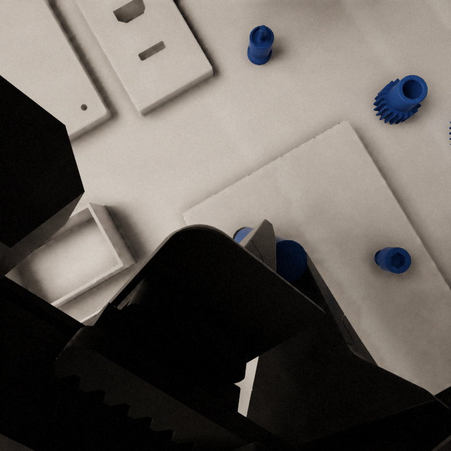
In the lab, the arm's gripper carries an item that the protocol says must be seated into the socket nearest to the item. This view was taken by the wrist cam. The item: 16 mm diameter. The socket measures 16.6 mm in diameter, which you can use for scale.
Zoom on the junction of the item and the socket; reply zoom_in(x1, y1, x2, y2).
zoom_in(200, 190, 300, 290)
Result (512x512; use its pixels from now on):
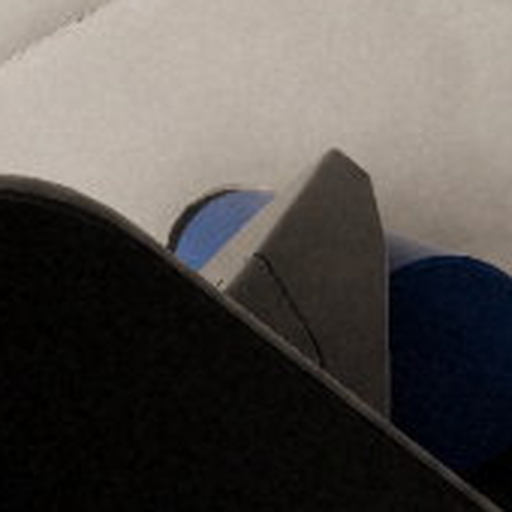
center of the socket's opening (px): (244, 264)
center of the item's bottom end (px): (248, 268)
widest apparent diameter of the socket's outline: 160 px
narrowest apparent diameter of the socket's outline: 157 px
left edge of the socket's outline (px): (163, 264)
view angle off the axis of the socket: 3°
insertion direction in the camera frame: [0.02, 0.04, 1.00]
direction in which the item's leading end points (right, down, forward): [-0.21, -0.09, 0.97]
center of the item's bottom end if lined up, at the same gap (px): (247, 265)

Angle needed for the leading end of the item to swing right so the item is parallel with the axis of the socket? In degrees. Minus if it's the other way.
13

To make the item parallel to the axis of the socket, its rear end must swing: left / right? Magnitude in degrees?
left, 13°

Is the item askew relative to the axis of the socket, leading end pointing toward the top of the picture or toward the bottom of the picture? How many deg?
up, 7°
